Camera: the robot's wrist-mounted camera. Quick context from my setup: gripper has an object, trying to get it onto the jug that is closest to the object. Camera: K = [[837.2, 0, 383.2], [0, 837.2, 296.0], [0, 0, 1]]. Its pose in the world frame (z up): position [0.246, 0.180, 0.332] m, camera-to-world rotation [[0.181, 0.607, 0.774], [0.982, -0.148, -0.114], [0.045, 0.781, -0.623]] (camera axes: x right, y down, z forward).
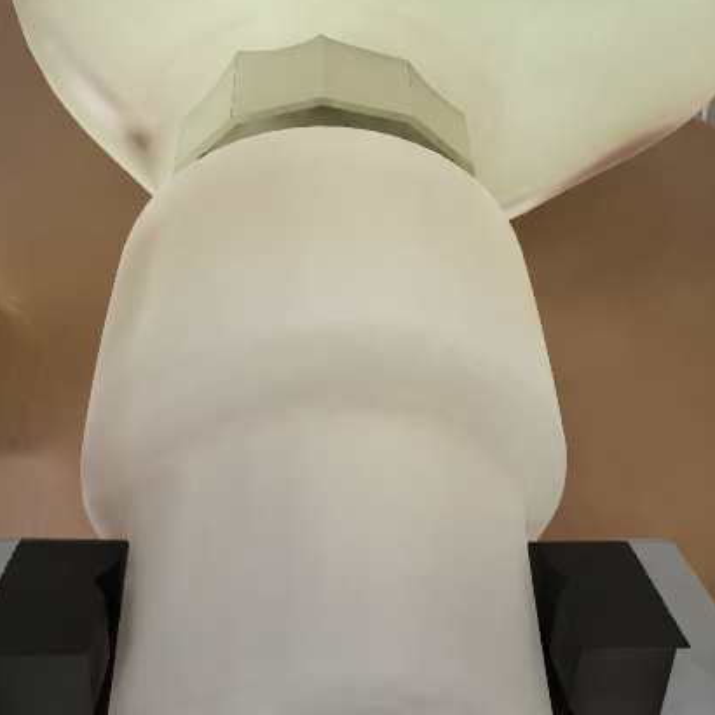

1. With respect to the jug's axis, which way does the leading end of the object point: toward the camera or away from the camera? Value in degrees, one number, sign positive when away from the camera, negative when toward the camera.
11

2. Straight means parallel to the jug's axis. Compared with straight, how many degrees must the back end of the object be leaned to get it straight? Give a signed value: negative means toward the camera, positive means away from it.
+11°

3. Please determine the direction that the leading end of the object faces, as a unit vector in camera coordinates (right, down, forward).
[-0.06, -0.64, 0.76]

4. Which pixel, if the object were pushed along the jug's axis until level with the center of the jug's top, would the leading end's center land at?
[325, 211]

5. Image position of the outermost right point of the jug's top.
[483, 226]

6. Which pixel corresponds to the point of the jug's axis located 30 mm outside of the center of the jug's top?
[327, 382]

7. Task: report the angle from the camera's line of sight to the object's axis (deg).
40°

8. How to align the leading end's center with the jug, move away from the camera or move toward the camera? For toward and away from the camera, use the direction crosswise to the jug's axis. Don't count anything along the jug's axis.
away

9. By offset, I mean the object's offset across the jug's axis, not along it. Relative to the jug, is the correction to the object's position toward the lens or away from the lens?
Away from the lens

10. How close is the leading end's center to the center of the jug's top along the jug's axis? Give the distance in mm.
17.6 mm

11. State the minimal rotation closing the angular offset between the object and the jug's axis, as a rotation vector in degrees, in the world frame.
[3, 11, 0]

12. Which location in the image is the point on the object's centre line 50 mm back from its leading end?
[330, 620]

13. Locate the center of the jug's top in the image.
[326, 226]

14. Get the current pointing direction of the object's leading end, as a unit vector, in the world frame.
[0.19, -0.05, -0.98]

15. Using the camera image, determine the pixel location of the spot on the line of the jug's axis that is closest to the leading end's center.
[326, 312]

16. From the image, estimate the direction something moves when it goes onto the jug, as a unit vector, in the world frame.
[0.00, 0.00, -1.00]

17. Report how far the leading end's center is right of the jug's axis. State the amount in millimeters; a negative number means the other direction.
-0.2

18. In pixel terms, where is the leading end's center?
[325, 298]

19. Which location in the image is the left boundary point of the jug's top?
[165, 225]

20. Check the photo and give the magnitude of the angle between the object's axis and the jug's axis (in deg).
11°
